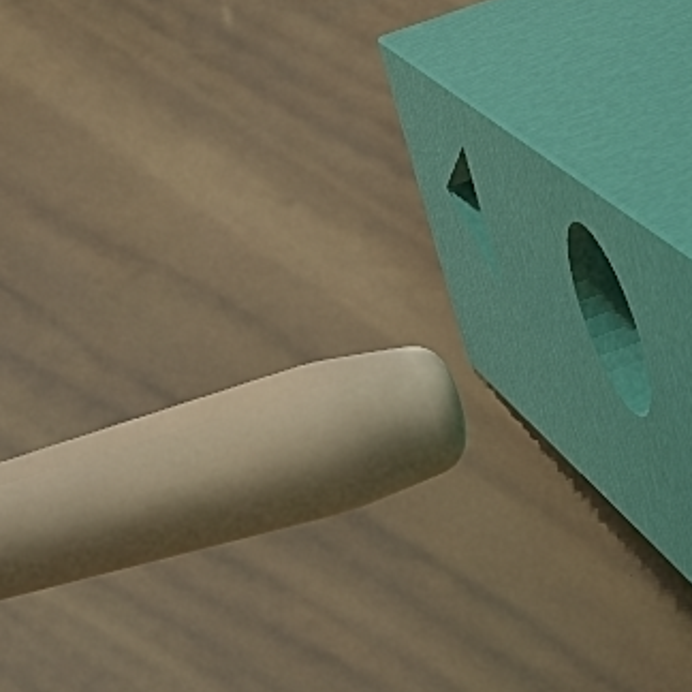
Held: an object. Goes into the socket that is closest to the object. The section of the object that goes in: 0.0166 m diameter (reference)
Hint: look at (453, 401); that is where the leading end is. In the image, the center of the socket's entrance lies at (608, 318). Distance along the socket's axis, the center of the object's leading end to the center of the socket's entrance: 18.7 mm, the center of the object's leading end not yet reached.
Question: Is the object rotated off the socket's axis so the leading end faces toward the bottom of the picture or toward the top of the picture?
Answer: Down

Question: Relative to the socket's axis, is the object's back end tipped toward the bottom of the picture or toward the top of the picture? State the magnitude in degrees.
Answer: 3° up

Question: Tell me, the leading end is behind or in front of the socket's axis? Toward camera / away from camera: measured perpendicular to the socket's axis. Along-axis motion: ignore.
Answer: Behind

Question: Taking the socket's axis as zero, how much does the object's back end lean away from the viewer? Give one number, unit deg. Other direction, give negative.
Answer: -1
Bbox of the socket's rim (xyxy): [567, 222, 650, 416]
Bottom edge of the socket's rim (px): (643, 416)
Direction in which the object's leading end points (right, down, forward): [0.95, -0.27, 0.14]
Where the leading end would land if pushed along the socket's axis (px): (611, 345)
